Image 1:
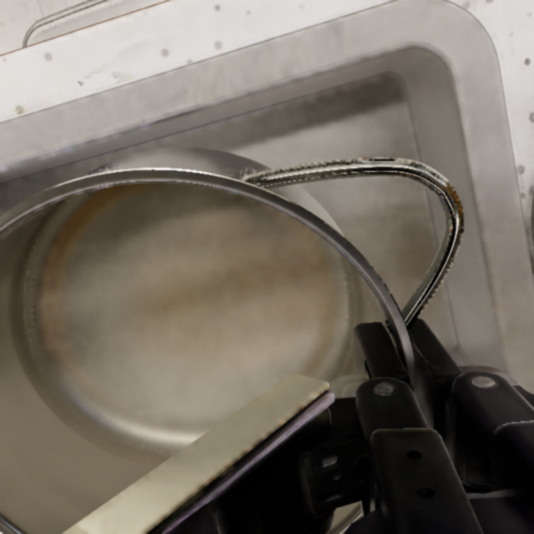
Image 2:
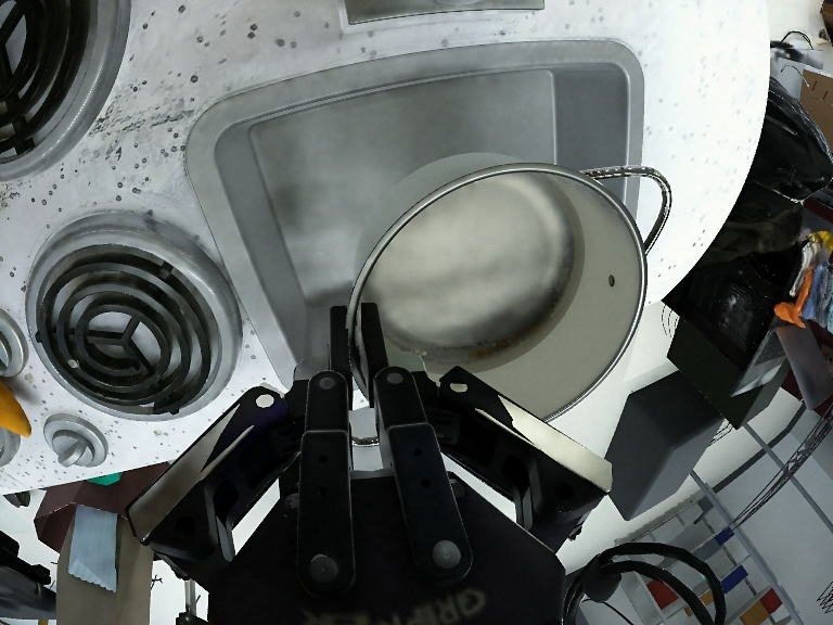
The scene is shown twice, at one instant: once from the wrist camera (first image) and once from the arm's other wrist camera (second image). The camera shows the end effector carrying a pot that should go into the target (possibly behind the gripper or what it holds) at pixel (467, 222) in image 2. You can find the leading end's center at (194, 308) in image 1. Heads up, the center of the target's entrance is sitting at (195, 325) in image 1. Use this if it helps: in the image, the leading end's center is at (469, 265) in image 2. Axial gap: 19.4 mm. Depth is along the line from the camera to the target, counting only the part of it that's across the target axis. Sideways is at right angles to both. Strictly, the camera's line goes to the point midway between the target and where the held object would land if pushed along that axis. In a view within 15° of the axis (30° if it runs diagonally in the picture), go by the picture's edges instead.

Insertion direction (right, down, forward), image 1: [0.10, -0.32, 0.94]
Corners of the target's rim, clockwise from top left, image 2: (207, 134), (629, 63), (614, 287), (308, 387)
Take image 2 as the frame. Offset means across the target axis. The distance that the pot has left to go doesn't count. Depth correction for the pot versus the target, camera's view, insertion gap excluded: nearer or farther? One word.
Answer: nearer
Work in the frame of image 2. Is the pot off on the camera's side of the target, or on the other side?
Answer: the other side
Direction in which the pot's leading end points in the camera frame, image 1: [-0.02, -0.38, 0.93]
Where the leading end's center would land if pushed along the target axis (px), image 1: (204, 289)
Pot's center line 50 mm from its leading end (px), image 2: (503, 315)
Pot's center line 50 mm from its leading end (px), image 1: (176, 388)
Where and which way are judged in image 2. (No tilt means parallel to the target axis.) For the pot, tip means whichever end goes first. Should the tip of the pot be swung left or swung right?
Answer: It should be swung left.
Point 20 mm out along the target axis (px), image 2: (482, 237)
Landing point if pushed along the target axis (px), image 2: (455, 248)
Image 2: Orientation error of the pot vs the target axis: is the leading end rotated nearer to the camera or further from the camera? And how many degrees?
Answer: Further, 7°
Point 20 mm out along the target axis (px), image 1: (183, 348)
